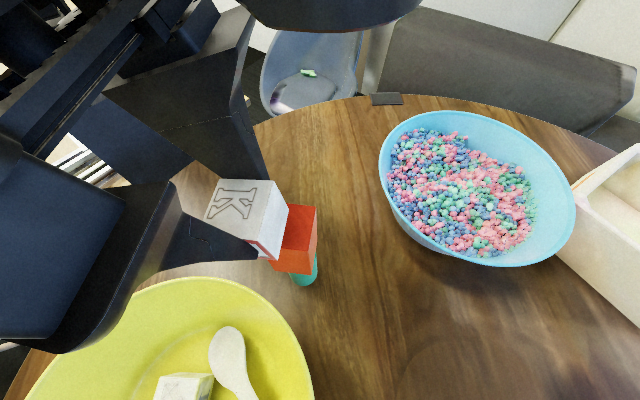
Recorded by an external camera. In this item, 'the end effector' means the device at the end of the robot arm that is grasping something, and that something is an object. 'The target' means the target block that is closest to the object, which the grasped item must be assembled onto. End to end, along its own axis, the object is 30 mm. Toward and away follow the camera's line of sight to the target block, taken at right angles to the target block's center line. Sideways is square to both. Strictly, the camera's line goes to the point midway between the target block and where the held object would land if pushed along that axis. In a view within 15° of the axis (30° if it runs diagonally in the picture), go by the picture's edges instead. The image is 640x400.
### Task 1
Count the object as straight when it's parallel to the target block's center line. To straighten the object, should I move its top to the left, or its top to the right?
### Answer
Top to the right

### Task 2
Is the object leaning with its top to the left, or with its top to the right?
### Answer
Top to the left

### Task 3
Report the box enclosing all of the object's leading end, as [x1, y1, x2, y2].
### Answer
[227, 206, 289, 260]

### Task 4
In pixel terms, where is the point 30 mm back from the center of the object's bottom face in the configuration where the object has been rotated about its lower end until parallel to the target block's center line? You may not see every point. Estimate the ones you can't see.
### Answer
x=245, y=206

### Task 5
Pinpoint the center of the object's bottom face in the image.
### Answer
x=259, y=231

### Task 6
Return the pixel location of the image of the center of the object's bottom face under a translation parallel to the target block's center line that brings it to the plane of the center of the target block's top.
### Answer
x=261, y=234

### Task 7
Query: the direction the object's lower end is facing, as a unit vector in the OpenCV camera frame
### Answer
[0.12, 0.49, 0.86]

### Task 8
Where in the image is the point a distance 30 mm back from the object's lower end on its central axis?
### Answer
x=236, y=206

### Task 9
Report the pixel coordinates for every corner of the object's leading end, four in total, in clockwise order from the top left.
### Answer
x=243, y=206, x=289, y=209, x=278, y=260, x=227, y=255

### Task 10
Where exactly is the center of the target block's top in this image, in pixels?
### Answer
x=287, y=224
